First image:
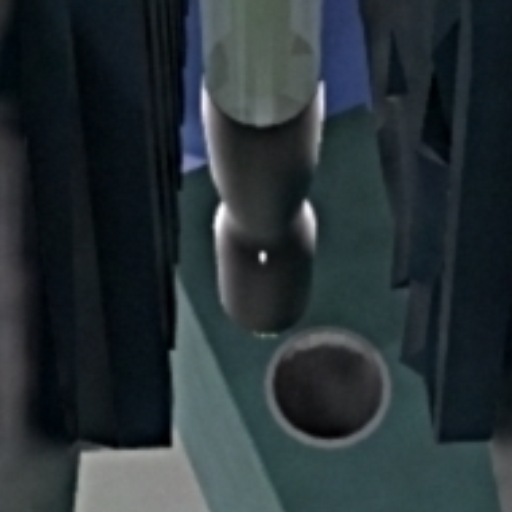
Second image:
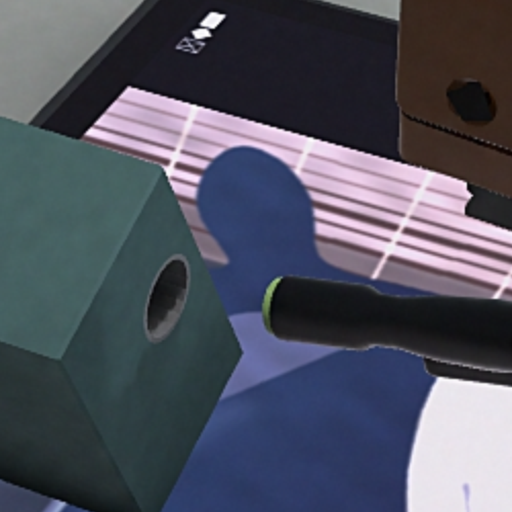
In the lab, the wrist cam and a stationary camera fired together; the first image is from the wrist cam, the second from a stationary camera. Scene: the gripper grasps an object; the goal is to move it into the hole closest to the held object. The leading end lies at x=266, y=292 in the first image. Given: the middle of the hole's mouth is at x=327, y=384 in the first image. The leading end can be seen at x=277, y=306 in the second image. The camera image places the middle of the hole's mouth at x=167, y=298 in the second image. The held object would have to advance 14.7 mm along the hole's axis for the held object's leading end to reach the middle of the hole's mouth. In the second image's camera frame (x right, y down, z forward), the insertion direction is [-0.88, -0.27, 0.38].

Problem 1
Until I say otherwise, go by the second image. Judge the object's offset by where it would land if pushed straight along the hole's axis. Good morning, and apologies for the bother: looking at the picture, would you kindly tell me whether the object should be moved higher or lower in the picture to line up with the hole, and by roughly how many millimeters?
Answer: Lower, by 3.7 mm
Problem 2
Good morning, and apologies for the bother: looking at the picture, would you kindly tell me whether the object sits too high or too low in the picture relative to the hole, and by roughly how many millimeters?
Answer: Too high, by 3.7 mm
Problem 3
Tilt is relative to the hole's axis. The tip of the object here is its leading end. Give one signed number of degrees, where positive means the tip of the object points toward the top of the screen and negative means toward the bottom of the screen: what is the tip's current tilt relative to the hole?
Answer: -9
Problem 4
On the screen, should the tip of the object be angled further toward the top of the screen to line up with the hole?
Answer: Yes
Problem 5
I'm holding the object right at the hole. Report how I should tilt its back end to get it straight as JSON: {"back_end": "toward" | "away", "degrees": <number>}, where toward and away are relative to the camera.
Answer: {"back_end": "away", "degrees": 9}
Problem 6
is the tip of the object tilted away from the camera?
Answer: yes
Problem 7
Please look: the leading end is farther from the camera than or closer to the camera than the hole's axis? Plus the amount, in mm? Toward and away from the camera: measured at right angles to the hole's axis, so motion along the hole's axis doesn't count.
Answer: farther, 5.0 mm
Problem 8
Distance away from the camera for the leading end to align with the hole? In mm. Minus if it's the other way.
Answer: -5.0
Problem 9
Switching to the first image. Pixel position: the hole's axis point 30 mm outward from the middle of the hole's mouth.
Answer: x=327, y=191
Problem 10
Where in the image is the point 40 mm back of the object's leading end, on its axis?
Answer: x=262, y=75
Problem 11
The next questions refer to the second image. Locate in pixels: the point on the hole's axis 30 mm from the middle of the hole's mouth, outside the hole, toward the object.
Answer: x=353, y=358
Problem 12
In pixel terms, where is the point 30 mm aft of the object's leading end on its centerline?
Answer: x=462, y=330
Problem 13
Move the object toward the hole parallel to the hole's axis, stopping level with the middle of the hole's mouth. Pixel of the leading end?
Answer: x=188, y=278
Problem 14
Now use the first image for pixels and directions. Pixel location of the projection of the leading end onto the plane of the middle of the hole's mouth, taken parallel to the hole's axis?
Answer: x=269, y=380
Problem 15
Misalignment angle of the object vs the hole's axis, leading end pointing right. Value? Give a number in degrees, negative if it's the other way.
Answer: -1
